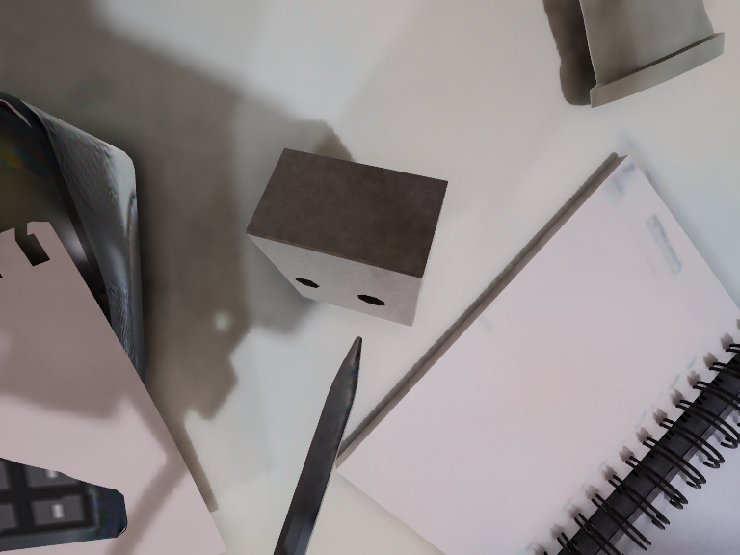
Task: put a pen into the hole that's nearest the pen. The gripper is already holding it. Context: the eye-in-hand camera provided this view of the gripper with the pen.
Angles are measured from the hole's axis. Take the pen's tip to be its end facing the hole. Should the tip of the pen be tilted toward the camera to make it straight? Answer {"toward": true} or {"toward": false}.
{"toward": false}
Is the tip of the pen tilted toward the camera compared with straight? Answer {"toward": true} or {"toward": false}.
{"toward": true}
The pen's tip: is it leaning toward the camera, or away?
toward
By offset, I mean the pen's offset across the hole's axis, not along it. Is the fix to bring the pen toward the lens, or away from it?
Away from the lens, 4 mm.
